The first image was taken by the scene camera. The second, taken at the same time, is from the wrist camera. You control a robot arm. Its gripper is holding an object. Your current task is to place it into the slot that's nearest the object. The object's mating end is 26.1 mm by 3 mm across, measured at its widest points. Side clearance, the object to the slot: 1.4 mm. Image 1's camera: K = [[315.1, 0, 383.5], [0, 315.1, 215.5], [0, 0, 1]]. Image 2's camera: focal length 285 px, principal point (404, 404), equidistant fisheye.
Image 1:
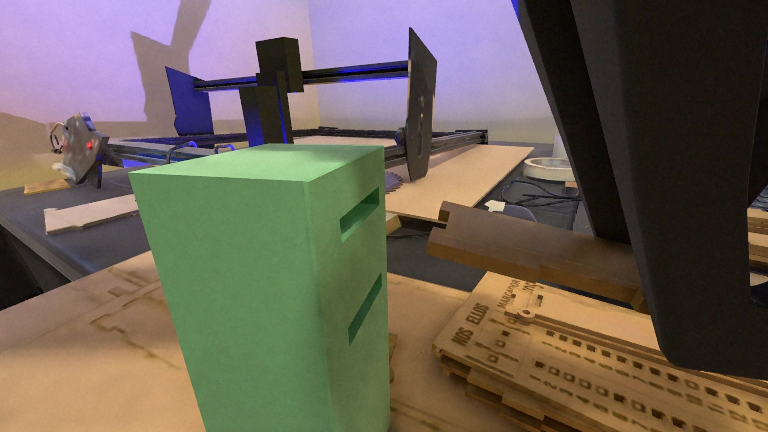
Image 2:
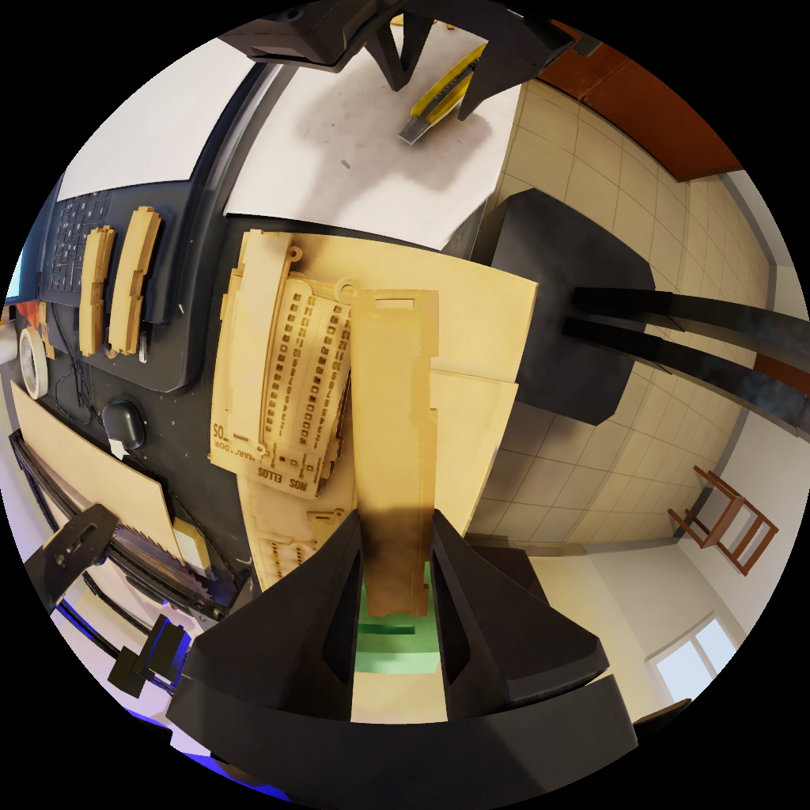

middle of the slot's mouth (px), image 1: (362, 210)
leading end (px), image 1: (435, 222)
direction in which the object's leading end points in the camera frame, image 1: [-0.95, -0.24, 0.21]
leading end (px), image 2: (397, 614)
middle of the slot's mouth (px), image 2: (386, 629)
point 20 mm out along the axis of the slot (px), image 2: (384, 612)
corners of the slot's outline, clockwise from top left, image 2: (358, 623), (415, 624), (415, 634), (357, 632)
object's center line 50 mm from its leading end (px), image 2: (396, 530)
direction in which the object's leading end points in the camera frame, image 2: [0.00, 0.98, 0.18]
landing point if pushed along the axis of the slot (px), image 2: (398, 630)
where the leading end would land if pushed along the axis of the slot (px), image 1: (354, 216)

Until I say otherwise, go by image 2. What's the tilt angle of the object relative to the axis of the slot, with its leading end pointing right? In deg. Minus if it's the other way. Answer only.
-1.2

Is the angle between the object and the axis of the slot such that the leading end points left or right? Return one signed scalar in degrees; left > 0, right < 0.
+1.2

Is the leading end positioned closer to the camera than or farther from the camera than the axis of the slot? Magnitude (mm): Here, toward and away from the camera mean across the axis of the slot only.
closer, 1.1 mm

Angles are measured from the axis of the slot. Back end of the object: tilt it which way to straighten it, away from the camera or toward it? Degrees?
Toward the camera, 10.2°

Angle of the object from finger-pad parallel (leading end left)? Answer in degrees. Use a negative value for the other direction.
-0.1

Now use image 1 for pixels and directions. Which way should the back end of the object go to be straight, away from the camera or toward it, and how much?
Toward the camera, 3.4 degrees.
